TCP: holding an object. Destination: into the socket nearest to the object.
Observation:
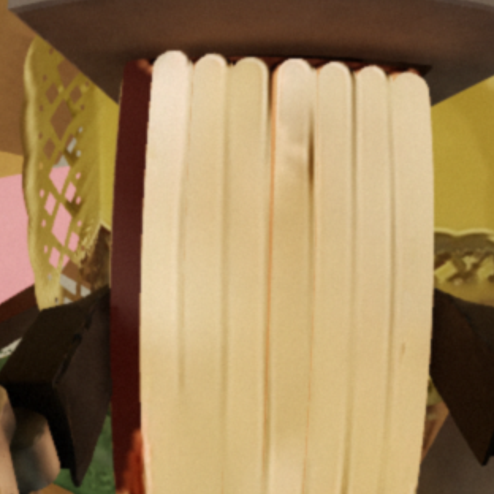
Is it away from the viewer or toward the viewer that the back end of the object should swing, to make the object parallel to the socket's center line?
Away
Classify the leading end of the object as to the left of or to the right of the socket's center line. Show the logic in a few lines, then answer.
Leading end at [266, 107], socket at [277, 92]
Gap along the axis ≈ 7.0 mm
Pushed straight in, it lands at [265, 86]
Its miss has a component of 11.1 px to the left
Scale that way ≈ 3.2 px/mm
Offset = 11.1 / 3.2 = 3.5 mm
Final answer: Left
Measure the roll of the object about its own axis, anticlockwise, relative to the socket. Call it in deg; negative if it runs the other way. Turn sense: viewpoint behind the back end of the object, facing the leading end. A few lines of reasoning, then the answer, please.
Across its leading end, its midline runs from [142, 108] to [386, 116]
Matched to the socket, that would run from [142, 109] to [386, 115]
So it's rolled about 1° clockwise
Final answer: -1
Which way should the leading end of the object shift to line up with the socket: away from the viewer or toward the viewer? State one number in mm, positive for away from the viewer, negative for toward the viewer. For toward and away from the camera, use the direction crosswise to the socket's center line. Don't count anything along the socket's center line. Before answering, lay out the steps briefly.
Leading end at [266, 107], socket at [277, 92]
Gap along the axis ≈ 7.0 mm
Pushed straight in, it lands at [265, 86]
Its miss has a component of 6.2 px toward the viewer
Scale that way ≈ 0.8 px/mm
Offset = 6.2 / 0.8 = 7.8 mm
Final answer: 7.8
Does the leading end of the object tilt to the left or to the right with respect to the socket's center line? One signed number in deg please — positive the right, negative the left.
1
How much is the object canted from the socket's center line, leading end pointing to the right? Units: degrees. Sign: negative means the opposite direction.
1
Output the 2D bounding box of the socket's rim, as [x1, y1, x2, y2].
[131, 61, 438, 119]
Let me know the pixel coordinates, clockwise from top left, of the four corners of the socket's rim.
[131, 61], [438, 66], [364, 118], [171, 119]
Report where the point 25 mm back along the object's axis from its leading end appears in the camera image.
[266, 185]
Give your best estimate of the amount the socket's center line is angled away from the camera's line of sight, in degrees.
75
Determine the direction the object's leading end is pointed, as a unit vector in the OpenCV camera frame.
[0.01, -0.99, -0.11]
